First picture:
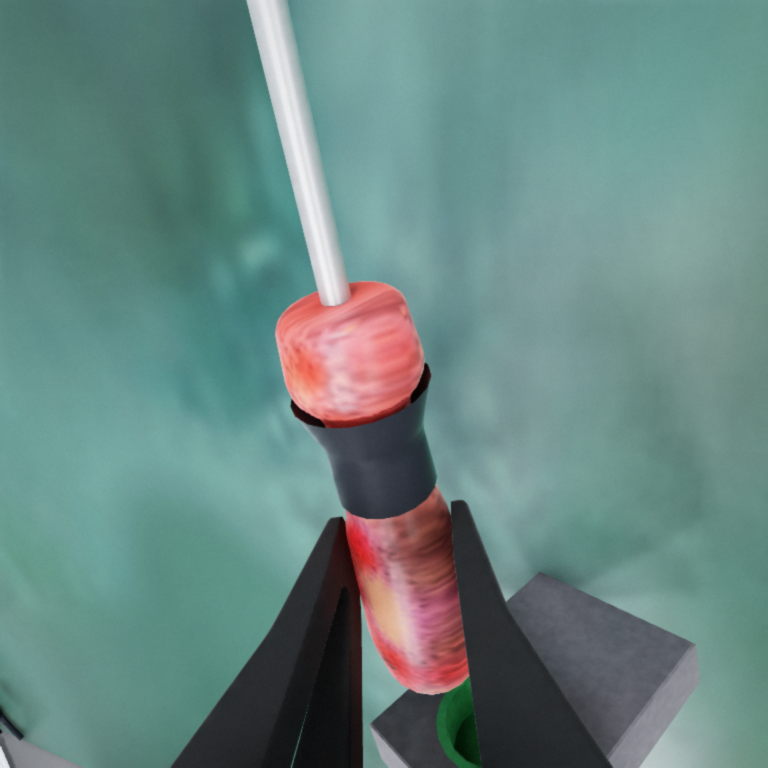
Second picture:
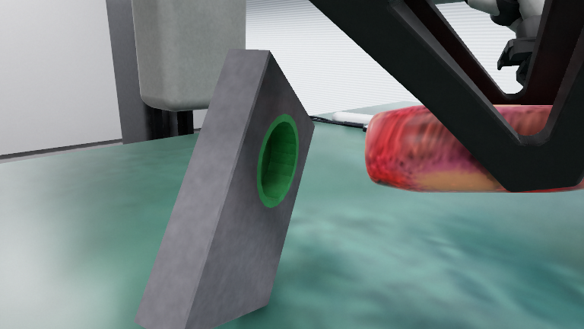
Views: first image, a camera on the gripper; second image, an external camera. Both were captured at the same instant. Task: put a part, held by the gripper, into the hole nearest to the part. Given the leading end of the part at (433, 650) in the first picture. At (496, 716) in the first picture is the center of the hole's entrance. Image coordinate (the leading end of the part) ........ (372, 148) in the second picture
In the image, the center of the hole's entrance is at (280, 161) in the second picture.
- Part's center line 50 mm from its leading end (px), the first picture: (397, 521)
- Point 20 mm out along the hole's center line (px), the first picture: (482, 666)
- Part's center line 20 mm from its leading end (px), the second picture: (432, 149)
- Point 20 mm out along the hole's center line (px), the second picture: (329, 170)
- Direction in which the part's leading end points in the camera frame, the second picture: [-0.86, -0.03, 0.52]
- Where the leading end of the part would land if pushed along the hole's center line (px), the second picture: (291, 136)
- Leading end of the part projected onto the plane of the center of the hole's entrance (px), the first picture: (459, 737)
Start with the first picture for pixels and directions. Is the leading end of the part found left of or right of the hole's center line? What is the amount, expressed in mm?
Left, 12 mm
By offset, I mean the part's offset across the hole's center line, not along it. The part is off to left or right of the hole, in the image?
Left
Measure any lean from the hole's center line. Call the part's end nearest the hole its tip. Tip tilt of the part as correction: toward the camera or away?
As correction, the tip should be tilted 12° toward the camera.
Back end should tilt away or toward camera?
away
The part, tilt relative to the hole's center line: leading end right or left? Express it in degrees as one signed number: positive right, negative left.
-1
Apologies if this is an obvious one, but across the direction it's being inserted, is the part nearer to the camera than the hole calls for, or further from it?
nearer
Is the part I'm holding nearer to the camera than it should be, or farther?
It's nearer than it should be.
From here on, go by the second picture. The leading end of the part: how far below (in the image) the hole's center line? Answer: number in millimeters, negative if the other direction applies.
-11
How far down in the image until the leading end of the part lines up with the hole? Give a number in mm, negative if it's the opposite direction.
+11
